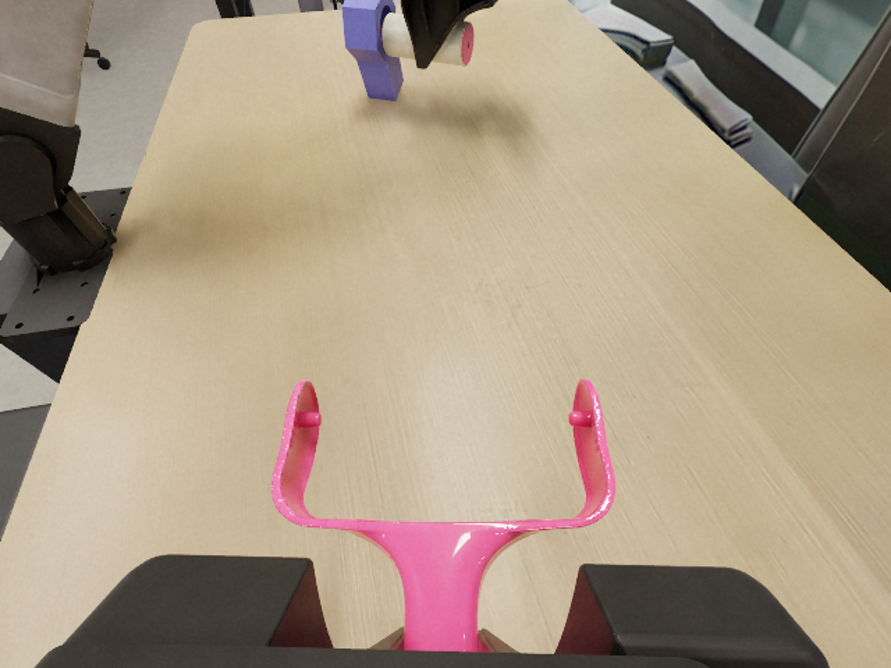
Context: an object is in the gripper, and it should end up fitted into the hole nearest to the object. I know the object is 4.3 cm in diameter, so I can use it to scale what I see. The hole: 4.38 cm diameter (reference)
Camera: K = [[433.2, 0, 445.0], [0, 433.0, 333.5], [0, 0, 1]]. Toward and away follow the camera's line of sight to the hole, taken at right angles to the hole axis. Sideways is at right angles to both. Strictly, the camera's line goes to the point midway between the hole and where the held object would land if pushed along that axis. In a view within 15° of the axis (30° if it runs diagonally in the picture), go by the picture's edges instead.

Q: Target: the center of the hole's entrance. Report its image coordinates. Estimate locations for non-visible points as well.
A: [386, 27]

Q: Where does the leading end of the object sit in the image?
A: [389, 34]

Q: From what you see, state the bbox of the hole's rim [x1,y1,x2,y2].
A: [380, 4, 393, 49]

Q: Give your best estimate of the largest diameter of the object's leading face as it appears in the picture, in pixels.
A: 43

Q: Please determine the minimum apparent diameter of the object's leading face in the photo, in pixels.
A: 16

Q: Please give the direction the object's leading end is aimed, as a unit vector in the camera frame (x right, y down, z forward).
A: [-0.93, -0.27, 0.23]

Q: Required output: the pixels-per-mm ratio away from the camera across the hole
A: 0.3

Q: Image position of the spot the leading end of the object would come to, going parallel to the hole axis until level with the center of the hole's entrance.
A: [387, 34]

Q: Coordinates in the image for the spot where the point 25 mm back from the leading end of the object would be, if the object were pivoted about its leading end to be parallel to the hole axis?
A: [409, 36]

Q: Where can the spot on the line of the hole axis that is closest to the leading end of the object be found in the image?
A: [389, 28]

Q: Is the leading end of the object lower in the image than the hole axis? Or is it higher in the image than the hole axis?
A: lower

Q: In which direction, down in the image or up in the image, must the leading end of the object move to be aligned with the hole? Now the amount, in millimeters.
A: 6.7 mm up

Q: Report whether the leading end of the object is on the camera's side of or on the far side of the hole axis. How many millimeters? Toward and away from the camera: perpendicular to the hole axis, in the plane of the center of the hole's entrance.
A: Unclear from this view: probably between 4.0 mm to the camera's side and 15.0 mm to the far side. A closer look or another angle would help.

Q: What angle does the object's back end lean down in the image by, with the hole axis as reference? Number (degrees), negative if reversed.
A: 1

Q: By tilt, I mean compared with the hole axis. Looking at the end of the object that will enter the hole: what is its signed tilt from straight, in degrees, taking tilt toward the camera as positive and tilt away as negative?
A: -6°
